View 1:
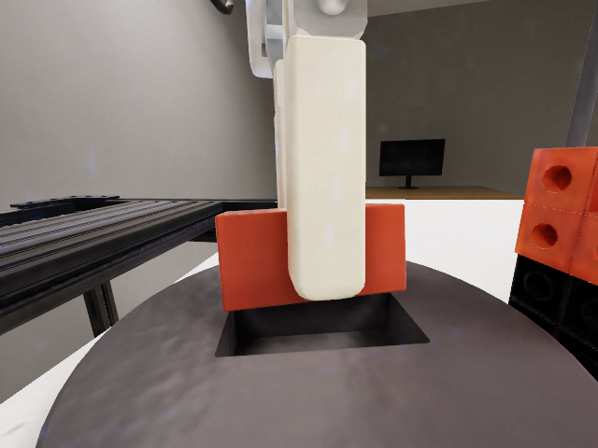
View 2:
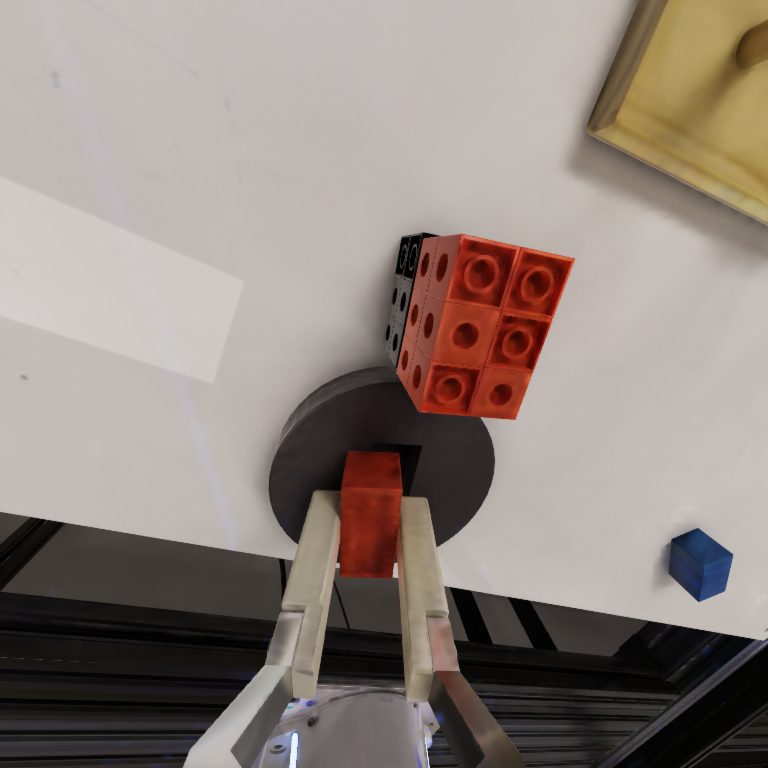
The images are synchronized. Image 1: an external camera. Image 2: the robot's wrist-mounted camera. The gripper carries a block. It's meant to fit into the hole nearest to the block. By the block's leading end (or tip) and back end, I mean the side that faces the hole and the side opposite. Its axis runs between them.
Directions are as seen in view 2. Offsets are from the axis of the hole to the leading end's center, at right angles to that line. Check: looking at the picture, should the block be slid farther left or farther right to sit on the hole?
Farther right
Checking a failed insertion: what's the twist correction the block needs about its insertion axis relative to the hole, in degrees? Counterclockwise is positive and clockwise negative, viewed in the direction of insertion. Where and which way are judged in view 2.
-6°
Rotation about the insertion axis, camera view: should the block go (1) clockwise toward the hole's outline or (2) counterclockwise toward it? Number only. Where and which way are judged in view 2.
1
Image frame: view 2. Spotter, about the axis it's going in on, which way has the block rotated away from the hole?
Counterclockwise
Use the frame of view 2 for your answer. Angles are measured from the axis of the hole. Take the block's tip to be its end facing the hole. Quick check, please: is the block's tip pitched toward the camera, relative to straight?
No
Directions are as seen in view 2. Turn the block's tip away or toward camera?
toward
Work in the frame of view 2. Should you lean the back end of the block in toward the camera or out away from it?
away
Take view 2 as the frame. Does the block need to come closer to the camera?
No.
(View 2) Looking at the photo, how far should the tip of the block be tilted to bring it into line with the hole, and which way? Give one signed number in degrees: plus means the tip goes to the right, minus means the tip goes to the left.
-9°
